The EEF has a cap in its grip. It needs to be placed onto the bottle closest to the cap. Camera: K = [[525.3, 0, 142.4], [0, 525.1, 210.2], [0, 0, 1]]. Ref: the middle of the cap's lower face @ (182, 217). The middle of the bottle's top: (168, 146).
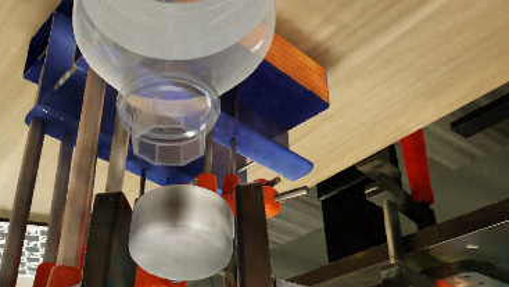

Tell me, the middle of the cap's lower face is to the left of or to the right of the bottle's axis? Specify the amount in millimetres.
Right, 4.2 mm
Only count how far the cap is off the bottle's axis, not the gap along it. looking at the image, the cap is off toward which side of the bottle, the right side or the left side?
the right side
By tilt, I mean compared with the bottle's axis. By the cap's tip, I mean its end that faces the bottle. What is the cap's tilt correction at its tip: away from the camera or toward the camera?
The tip needs 10° toward the camera.
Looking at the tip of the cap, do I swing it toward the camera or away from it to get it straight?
Toward
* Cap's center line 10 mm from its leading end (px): (180, 250)
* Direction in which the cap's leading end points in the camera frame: [0.10, -0.79, 0.60]
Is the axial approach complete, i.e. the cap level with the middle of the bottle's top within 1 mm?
No
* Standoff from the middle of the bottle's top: 22.4 mm
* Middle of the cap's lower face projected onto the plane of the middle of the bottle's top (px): (184, 146)
